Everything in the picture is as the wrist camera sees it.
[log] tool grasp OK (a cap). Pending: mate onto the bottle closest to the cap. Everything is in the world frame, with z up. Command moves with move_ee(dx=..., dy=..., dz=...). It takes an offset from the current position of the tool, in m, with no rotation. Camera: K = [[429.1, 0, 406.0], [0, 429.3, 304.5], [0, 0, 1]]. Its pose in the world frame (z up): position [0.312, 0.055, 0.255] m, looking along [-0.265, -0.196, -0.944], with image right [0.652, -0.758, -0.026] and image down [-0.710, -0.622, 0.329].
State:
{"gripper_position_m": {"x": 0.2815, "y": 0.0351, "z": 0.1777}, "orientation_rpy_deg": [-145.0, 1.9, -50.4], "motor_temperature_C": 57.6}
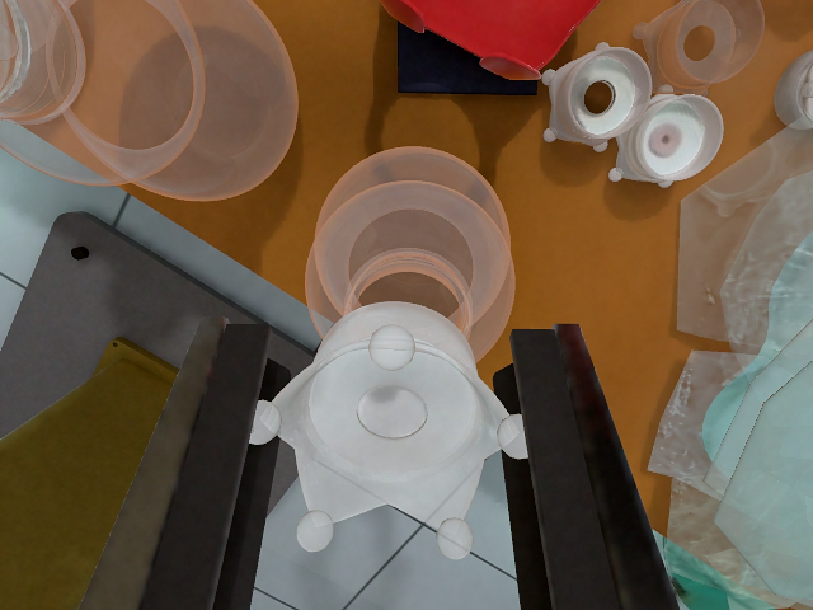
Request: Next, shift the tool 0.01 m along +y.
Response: move_ee(dx=0.0000, dy=0.0100, dz=0.0000)

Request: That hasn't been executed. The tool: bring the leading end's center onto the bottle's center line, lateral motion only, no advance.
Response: move_ee(dx=0.0043, dy=0.0009, dz=0.0000)

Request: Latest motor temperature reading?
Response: 57.6 C
